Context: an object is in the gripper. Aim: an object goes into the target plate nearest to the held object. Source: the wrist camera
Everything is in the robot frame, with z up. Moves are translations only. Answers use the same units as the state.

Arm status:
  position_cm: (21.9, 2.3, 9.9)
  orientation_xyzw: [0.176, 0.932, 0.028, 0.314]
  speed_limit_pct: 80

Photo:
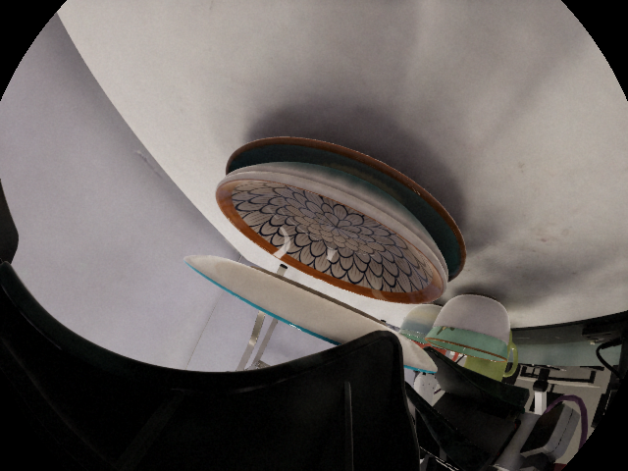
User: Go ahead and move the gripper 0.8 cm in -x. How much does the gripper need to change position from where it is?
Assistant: (-0.8, 0.0, 0.0)
